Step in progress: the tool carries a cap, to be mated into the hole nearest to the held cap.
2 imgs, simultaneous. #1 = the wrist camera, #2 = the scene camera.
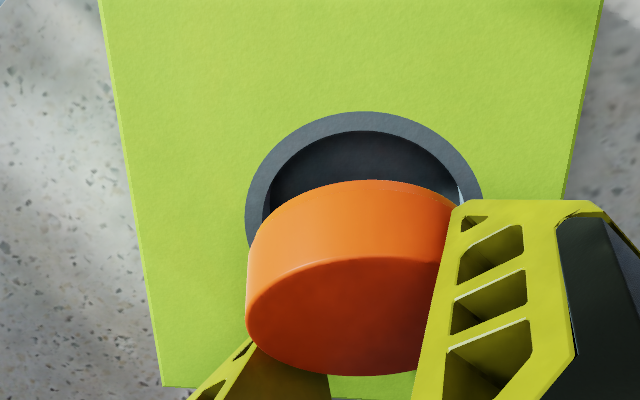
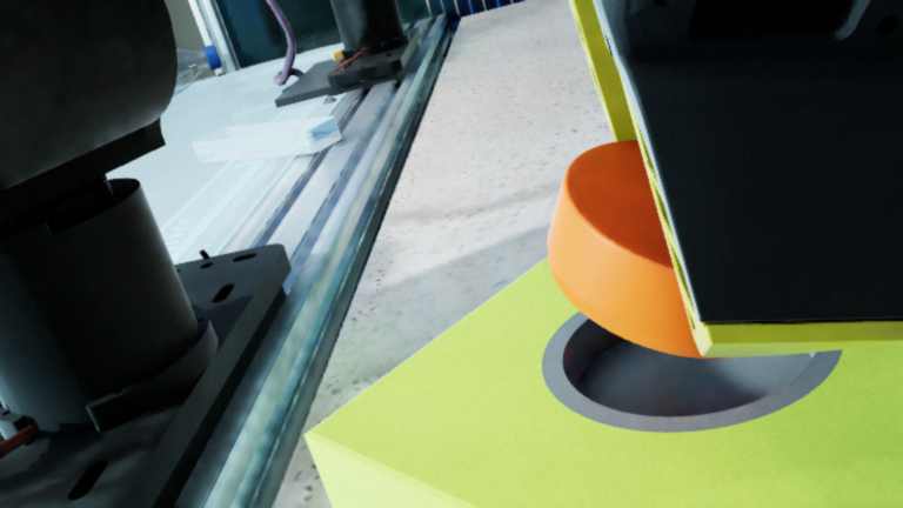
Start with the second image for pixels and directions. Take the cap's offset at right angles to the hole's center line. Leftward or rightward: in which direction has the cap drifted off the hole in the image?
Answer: Leftward
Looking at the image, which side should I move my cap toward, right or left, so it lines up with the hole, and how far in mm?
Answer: Right, 1 mm
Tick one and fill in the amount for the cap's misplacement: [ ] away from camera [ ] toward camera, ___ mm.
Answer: Away from camera, 1 mm
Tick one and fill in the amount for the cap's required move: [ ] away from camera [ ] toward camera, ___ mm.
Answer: Toward camera, 1 mm
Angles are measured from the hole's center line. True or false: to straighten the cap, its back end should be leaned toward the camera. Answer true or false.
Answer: false
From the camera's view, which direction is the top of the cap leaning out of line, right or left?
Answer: Right
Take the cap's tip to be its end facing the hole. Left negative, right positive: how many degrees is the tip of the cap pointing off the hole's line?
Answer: -23°
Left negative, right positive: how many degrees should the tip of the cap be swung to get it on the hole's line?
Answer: 23°
